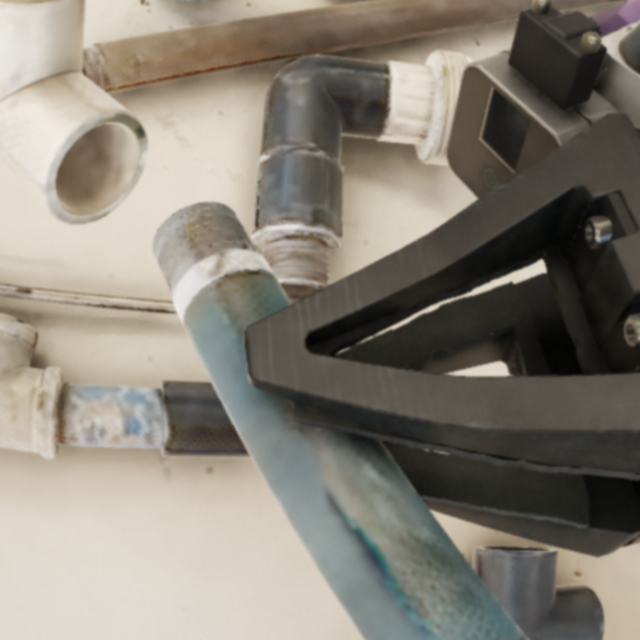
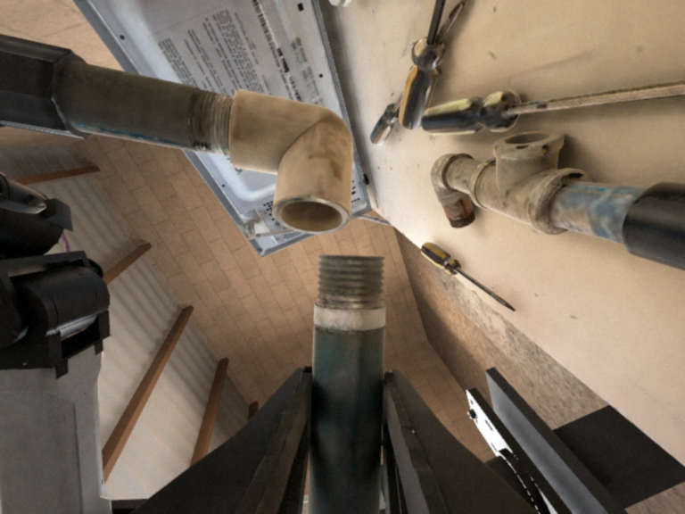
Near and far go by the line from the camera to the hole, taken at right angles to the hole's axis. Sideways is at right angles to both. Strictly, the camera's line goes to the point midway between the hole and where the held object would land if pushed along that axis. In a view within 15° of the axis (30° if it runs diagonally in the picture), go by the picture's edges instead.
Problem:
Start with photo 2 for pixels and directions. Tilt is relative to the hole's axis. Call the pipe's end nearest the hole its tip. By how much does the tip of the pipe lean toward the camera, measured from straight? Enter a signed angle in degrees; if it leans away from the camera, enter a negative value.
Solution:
21°
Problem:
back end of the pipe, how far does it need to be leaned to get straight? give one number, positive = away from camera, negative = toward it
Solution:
-21°
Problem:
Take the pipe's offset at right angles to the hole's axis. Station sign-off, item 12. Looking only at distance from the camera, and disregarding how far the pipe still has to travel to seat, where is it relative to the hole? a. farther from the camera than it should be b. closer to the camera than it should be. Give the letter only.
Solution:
b
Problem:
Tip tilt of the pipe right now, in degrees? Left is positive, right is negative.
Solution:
+2°
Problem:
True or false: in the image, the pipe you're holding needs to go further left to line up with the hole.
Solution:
True
